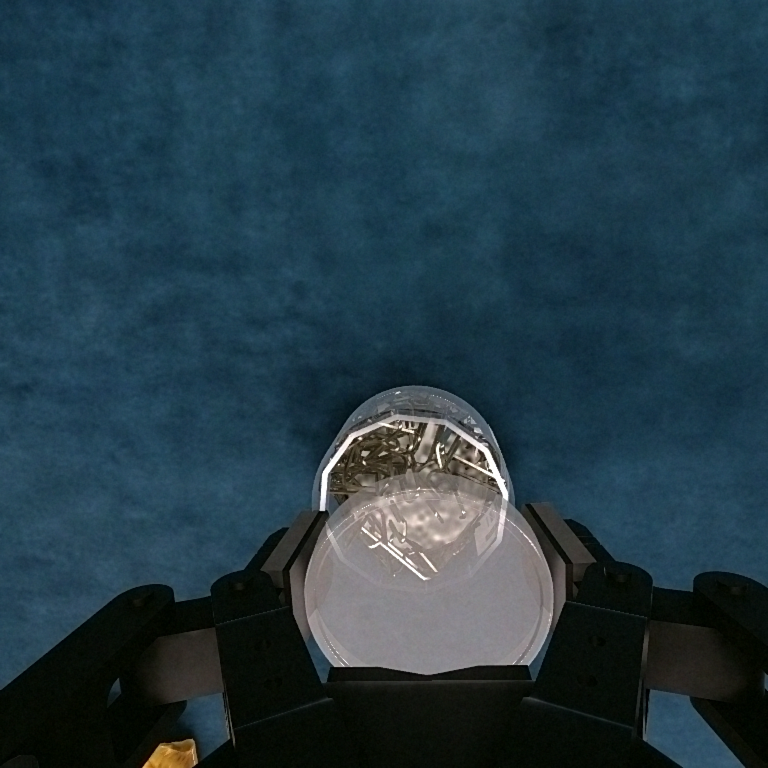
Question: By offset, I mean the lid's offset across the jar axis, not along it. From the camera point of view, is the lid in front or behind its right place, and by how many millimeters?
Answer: Behind, 13 mm
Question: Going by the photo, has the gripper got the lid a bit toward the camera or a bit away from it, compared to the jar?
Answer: A bit away from the camera, 13 mm.
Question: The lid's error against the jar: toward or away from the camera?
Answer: Away
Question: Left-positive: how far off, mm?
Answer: -5 mm
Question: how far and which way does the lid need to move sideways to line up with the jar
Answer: 5 mm left
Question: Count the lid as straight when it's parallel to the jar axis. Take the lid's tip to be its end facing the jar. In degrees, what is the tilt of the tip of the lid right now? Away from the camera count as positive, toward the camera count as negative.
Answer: -3°
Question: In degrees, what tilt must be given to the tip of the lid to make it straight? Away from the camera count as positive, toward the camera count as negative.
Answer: +3°
